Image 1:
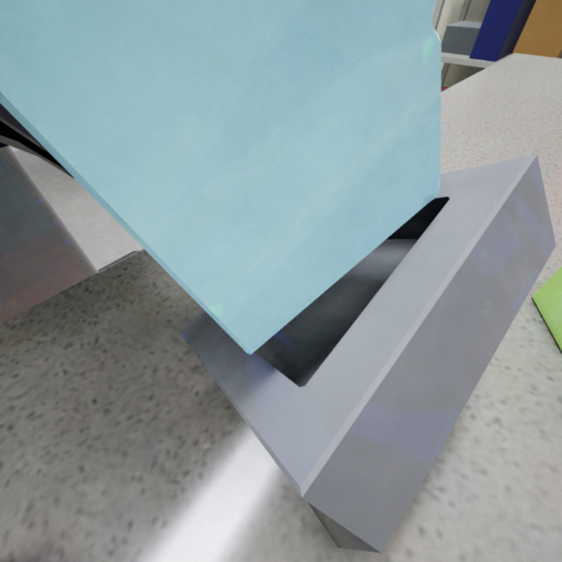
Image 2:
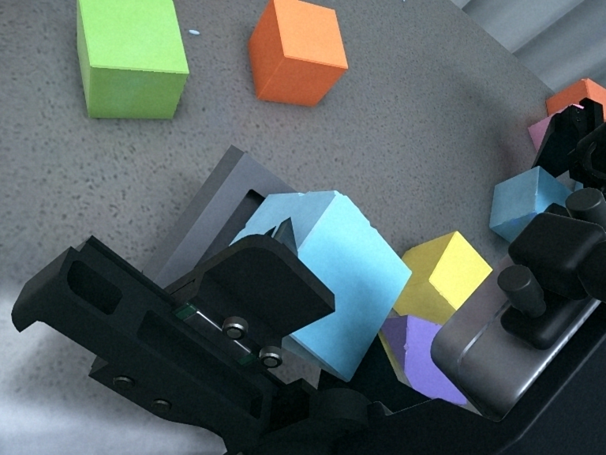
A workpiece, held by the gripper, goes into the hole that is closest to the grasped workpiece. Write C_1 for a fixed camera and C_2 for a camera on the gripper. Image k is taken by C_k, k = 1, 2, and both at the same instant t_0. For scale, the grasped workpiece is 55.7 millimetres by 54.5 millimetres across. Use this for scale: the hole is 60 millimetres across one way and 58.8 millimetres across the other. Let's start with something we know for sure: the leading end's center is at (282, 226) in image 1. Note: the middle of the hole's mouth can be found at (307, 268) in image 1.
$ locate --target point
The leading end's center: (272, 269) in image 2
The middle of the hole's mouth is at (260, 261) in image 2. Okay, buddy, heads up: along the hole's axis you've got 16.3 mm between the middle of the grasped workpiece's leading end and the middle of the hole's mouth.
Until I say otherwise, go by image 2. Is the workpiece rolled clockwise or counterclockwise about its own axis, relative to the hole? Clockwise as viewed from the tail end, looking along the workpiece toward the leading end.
Clockwise
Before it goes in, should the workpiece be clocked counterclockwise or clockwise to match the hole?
counterclockwise
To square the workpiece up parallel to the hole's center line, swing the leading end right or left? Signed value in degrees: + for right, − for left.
12
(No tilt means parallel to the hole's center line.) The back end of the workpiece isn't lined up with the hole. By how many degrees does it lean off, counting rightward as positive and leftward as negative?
+12°
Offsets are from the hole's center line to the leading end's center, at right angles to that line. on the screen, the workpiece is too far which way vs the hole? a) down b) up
b
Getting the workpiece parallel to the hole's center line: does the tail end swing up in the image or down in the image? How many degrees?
15° down
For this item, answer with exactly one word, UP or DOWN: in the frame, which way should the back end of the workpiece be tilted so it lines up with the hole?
DOWN
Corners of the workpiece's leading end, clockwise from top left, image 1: (173, 247), (298, 155), (442, 194), (251, 358)
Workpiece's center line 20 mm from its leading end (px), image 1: (250, 159)
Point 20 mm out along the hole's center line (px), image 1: (268, 216)
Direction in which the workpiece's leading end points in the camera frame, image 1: [0.37, 0.63, 0.69]
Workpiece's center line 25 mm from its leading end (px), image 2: (299, 276)
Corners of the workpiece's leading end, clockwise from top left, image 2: (269, 193), (332, 258), (276, 344), (198, 283)
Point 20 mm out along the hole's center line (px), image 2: (272, 277)
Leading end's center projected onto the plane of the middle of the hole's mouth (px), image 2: (262, 257)
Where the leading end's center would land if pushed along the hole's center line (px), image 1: (313, 268)
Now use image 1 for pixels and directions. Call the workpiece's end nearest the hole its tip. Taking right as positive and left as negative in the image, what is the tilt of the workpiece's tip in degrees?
-8°
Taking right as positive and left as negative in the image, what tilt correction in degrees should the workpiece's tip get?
8°
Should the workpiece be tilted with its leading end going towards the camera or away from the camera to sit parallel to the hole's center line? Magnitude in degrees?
17° towards
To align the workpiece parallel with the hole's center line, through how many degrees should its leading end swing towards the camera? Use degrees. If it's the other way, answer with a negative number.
17
